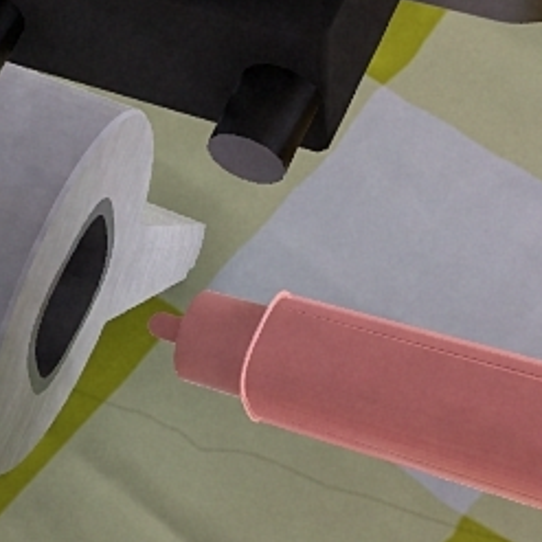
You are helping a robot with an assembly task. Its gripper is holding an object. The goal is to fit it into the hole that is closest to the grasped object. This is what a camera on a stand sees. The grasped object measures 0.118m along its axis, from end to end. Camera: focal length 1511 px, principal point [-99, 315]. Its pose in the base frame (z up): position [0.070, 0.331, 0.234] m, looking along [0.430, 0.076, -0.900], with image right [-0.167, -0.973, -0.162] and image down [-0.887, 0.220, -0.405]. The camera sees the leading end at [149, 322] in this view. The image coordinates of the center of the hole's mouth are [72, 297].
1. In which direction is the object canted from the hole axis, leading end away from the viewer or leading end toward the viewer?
away

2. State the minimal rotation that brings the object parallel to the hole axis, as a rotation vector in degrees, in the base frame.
[12, -9, 0]

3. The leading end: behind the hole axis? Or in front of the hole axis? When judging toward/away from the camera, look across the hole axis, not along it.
behind

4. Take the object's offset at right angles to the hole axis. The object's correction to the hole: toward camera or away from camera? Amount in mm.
Toward camera, 4.8 mm.

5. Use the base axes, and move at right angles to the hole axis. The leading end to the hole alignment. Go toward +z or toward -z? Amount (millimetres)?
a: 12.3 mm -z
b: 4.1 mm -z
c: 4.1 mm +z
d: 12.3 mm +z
c

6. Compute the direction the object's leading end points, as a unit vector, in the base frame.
[0.59, 0.76, -0.26]

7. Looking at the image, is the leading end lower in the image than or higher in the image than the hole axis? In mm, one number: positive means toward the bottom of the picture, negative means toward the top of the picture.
-0.8

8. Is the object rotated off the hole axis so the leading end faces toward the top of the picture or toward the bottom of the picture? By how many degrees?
6° down

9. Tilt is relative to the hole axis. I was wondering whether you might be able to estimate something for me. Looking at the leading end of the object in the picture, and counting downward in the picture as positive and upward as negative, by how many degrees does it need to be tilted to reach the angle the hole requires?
-6°

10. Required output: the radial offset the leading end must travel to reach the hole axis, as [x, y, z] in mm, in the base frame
[-2.0, 1.6, 4.1]
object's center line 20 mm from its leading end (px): [302, 366]
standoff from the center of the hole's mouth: 9.0 mm
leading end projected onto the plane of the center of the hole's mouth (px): [83, 294]
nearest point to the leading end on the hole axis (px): [140, 325]
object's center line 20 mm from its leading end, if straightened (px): [304, 385]
